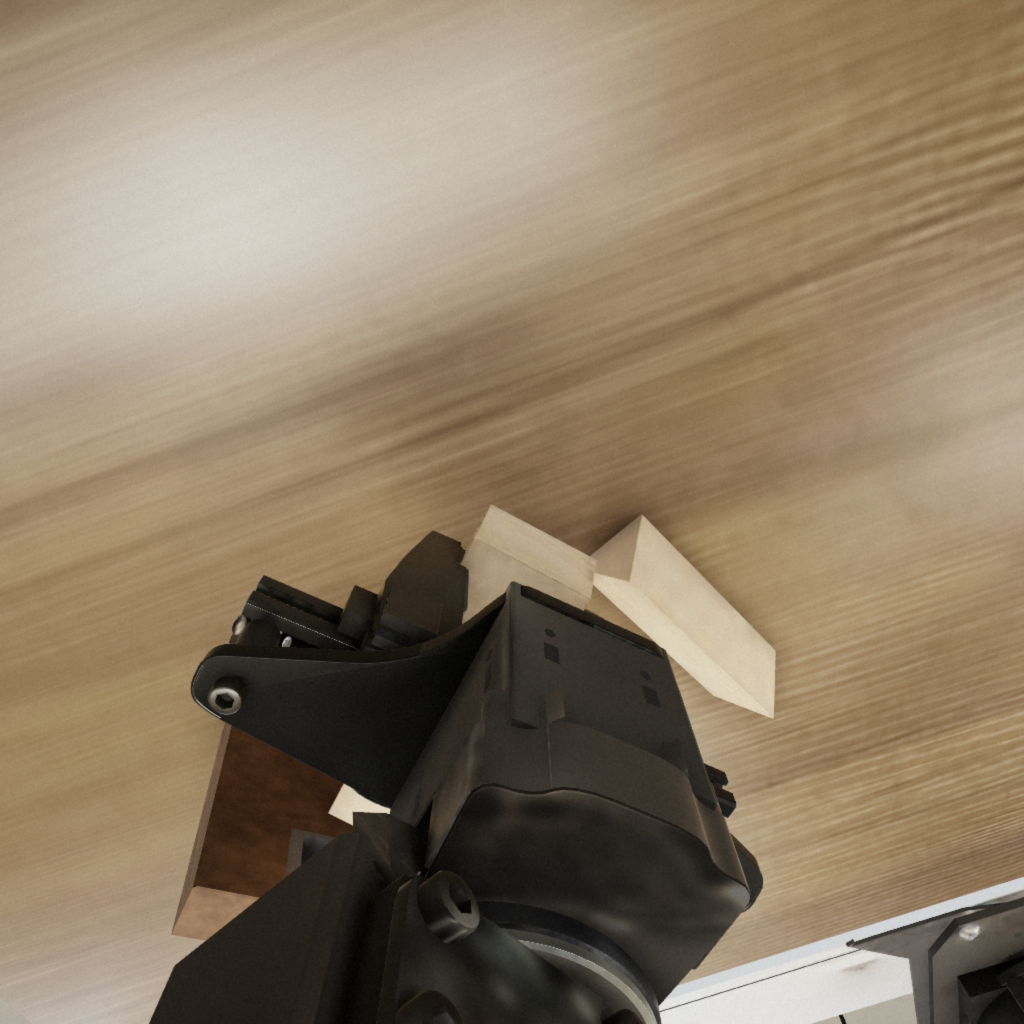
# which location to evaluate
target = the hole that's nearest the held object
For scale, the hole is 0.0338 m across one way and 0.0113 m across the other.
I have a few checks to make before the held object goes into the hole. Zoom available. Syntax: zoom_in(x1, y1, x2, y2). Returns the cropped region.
zoom_in(120, 440, 680, 1000)
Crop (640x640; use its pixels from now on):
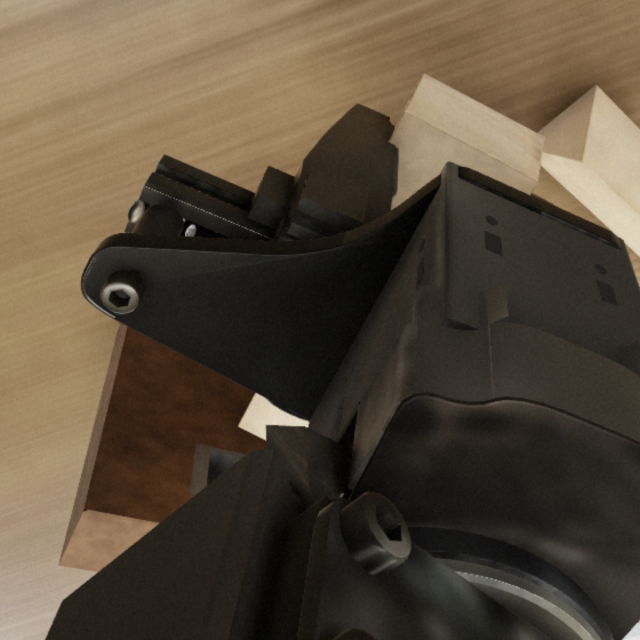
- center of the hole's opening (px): (277, 485)
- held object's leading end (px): (295, 450)
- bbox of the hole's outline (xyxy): [205, 450, 343, 519]
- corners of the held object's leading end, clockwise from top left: (242, 417), (353, 472), (349, 484), (236, 428)
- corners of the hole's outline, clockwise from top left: (210, 450), (342, 479), (343, 519), (205, 491)
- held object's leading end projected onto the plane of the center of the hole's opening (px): (271, 493)
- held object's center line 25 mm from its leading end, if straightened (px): (339, 375)

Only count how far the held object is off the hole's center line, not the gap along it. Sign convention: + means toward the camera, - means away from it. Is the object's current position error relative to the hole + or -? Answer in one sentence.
The error is +.

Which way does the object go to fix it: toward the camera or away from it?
Away from the camera, 2.9 mm.

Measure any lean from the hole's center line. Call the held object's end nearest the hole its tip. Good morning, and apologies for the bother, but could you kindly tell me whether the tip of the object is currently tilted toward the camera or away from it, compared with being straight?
Toward

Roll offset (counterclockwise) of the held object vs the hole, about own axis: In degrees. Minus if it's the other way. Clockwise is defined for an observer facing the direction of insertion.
-17.6

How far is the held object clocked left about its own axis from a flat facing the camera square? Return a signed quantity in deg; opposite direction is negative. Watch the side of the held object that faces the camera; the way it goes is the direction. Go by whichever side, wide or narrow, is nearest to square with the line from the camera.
-5.5
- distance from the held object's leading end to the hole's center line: 0.0029 m
